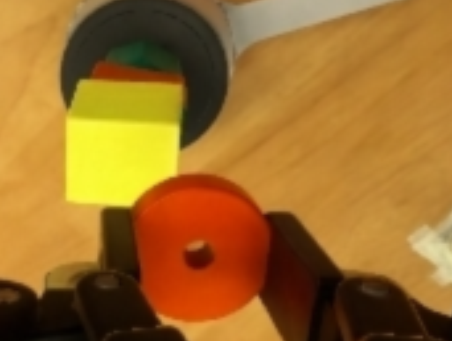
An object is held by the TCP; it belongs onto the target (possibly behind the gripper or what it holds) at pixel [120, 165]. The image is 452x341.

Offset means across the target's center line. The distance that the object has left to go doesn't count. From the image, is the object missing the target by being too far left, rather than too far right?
No

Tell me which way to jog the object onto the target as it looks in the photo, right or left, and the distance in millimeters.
Left, 21 millimeters

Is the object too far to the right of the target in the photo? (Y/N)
Y

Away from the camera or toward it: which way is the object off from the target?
away

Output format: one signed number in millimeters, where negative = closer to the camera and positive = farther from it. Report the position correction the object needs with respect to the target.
-4

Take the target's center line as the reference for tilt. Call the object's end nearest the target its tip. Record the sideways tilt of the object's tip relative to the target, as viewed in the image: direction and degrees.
Left, 8°

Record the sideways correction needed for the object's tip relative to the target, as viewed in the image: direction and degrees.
Right, 8°
